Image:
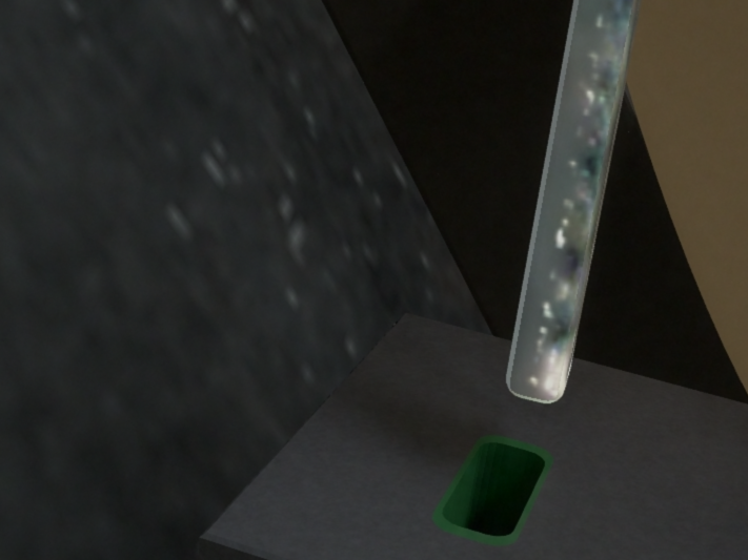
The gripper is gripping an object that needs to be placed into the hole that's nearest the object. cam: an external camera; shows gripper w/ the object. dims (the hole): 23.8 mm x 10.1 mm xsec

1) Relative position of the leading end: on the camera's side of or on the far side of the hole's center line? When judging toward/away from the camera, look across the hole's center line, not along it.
far side
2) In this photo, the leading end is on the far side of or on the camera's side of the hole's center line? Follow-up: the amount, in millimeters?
far side, 8 mm
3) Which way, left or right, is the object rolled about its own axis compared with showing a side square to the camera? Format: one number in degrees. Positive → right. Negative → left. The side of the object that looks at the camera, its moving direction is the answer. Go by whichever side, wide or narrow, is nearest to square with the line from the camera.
-2
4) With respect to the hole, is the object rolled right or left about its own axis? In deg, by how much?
right, 6°
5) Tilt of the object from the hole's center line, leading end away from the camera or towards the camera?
towards
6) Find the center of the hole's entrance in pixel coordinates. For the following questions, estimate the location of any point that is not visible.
(496, 486)
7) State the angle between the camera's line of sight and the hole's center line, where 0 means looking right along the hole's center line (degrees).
57°
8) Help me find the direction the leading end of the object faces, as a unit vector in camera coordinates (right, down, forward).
[-0.16, 0.96, 0.25]
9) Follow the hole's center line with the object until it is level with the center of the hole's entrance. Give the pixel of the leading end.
(522, 461)
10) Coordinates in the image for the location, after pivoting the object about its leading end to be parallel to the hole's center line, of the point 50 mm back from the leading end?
(612, 29)
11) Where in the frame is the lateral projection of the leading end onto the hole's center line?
(510, 412)
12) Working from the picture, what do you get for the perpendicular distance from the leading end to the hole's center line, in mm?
9 mm
